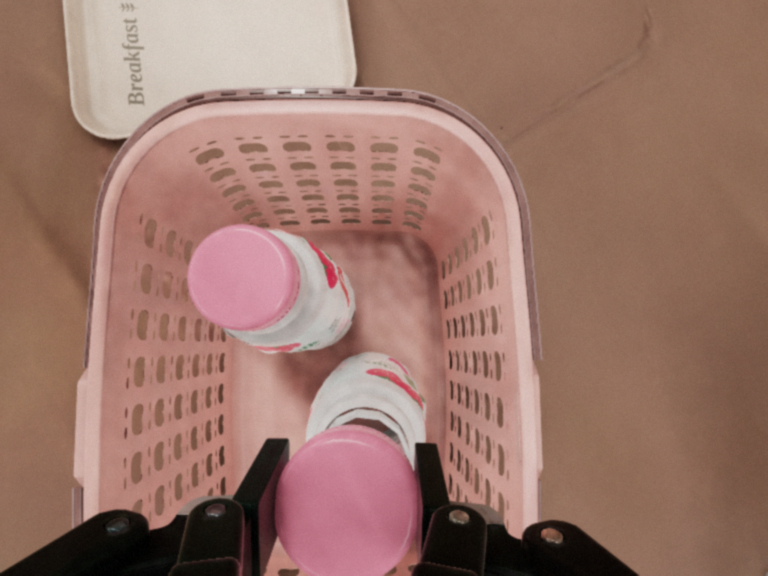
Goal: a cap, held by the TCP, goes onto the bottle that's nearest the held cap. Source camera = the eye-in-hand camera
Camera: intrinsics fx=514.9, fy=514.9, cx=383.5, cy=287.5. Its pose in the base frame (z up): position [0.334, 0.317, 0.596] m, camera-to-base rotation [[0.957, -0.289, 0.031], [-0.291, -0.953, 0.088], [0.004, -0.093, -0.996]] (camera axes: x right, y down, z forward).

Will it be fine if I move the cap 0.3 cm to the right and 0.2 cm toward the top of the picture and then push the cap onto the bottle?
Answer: No. Swing the cap's tail end 4 degrees toward the bottom of the picture, pivoting on its leading end. Then make that move, and push it straight on.
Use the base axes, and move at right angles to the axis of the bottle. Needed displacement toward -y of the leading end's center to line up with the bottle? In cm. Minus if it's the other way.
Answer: -0.1
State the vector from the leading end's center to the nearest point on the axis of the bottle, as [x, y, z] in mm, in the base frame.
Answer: [3.0, 0.7, 0.0]
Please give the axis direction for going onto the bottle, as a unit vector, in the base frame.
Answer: [0.00, 0.00, -1.00]
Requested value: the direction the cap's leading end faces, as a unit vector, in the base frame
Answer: [-0.03, -0.07, -1.00]
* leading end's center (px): x=350, y=494
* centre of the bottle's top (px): x=363, y=462
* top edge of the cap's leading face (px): x=350, y=424
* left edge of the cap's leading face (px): x=282, y=494
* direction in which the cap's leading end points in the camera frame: [-0.01, 0.17, 0.99]
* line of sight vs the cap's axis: 12 degrees
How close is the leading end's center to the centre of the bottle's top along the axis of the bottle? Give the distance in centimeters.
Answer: Hard to tell when looking along the axis: roughly 2.9 to 4.9 cm. A side view would help.
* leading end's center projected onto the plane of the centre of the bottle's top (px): x=355, y=467
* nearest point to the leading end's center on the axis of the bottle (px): x=359, y=489
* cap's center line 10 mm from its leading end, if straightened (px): x=347, y=505
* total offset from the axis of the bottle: 0.3 cm
